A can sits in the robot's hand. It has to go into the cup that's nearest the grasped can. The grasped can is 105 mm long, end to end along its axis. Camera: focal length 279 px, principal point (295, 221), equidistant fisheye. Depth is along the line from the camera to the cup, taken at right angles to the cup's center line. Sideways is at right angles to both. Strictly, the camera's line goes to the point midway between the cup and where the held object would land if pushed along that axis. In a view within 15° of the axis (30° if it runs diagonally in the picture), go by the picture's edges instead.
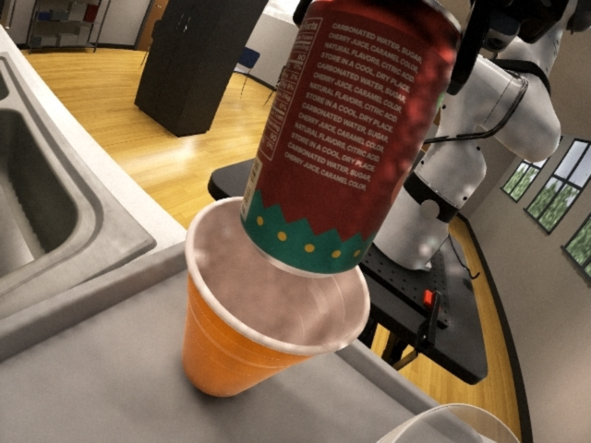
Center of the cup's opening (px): (287, 259)
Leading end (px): (297, 243)
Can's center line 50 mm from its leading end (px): (341, 138)
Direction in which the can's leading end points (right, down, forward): [-0.33, 0.83, 0.46]
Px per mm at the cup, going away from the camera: 1.4
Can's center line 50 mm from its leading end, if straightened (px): (358, 148)
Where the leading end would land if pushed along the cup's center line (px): (290, 254)
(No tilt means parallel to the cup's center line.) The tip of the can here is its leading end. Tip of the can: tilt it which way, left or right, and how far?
9.0° to the left
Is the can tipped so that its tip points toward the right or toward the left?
Its tip points toward the right.
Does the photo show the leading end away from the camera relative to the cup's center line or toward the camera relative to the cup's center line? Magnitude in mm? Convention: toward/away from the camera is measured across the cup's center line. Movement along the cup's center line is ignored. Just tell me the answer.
Away, 4 mm
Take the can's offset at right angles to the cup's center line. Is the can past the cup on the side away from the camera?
Yes
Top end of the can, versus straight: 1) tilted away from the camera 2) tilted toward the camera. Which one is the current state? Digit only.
1
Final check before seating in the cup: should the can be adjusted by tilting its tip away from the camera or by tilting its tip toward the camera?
It should be adjusted by tilting its tip 2.0° away from the camera.
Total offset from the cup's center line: 5 mm
